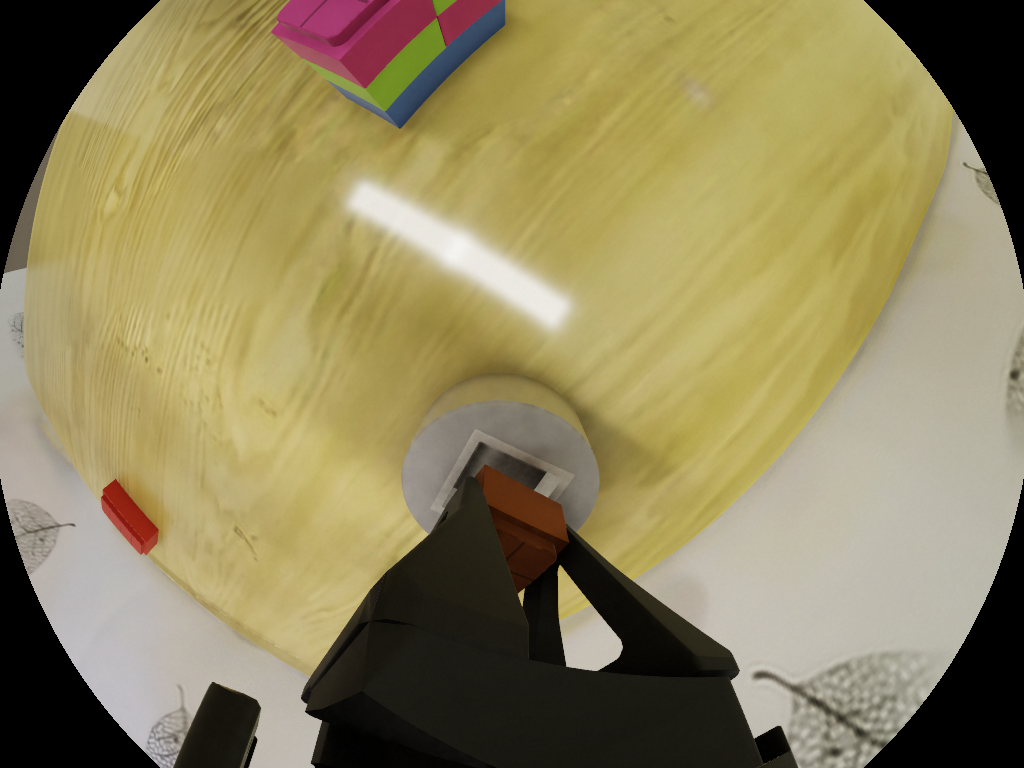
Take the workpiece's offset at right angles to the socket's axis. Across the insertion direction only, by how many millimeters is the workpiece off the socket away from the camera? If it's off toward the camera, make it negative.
+4.4 mm
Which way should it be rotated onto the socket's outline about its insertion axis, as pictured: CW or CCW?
CCW
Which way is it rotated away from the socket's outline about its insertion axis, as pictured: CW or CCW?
CW
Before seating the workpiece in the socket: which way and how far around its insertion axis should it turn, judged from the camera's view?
counterclockwise 6°
